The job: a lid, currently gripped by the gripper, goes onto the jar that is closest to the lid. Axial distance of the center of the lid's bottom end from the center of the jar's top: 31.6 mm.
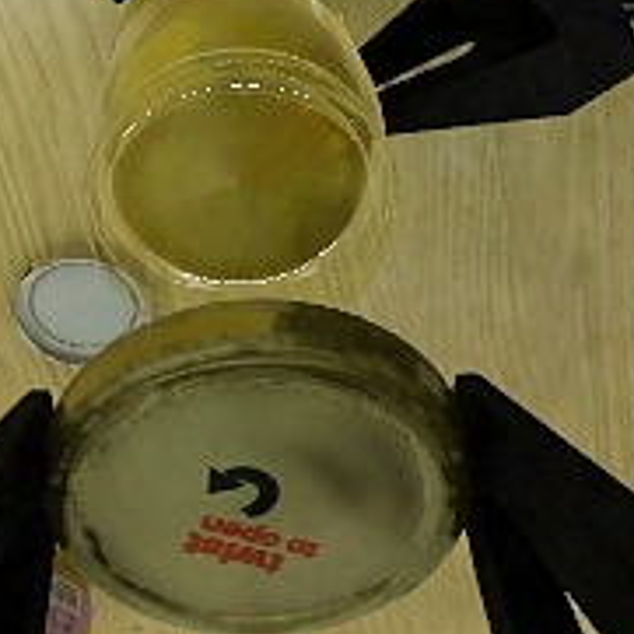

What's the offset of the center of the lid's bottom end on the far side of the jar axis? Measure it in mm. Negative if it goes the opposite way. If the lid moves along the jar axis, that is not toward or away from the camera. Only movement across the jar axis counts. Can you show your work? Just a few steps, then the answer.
Leading end at (254, 461), jar at (241, 225)
Gap along the axis ≈ 31.6 mm
Pushed straight on, it lands at (245, 313)
Its miss has a component of 87.6 px further from the camera
Scale that way ≈ 4.93 px/mm
Offset = 87.6 / 4.93 = 17.8 mm
So: 17.8

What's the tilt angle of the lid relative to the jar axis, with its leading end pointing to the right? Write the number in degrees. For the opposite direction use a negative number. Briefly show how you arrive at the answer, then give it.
Leading end at (254, 461)
10 mm back along its center line: (258, 525)
If it were straight, that would be at (258, 525)
The difference has a component of 0.6 px to the right
At about 8.04 px/mm, that's 0.6 / 8.04 = 0.1 mm
Its back end leans asin(0.1 / 10) = 1° that way, so its leading end points to the left
So: -1

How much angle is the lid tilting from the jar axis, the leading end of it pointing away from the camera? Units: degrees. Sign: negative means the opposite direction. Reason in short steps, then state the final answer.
If it were straight, the lid would be seen about 49° from end-on
It's seen about 49° from end-on
Its back end leans 49 - 49 = 0°
So: 0

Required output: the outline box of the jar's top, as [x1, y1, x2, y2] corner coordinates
[84, 79, 399, 346]

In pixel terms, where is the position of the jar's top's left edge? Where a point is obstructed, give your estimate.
(84, 234)

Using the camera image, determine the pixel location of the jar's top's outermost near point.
(232, 78)

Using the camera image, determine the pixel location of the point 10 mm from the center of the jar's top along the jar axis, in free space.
(243, 261)
